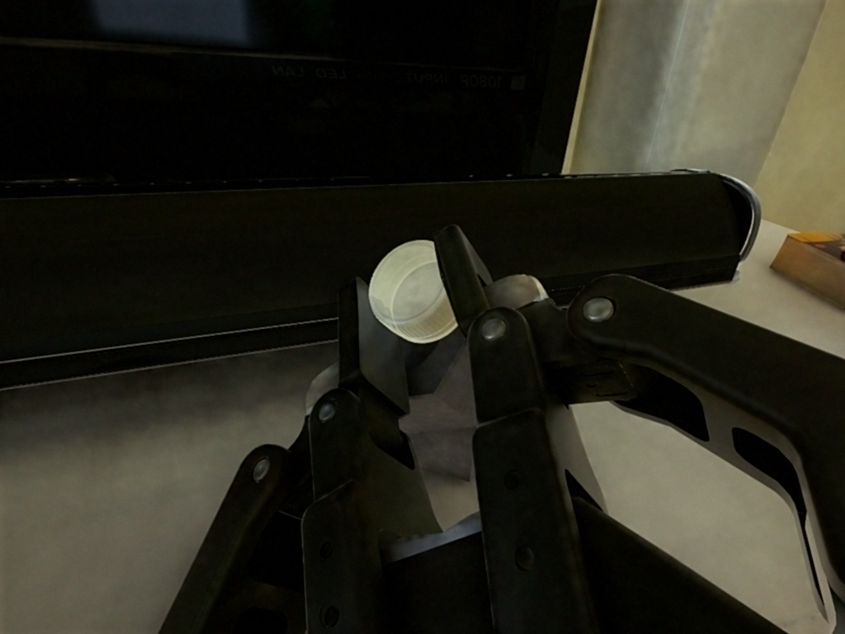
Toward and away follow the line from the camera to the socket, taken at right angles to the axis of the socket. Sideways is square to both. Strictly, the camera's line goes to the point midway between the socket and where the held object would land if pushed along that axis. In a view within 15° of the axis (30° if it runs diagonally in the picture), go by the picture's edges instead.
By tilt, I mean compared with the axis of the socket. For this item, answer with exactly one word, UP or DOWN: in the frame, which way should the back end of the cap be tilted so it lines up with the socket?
UP

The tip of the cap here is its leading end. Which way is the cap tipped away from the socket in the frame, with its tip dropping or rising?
rising

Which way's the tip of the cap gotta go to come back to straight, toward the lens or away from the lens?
Toward

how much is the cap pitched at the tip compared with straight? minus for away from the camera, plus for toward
-9°

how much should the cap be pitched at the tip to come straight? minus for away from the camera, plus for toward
+9°

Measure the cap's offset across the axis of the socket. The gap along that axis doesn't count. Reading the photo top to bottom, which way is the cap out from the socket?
Toward the top

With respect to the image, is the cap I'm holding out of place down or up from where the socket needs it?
up

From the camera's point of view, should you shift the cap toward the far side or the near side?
The far side
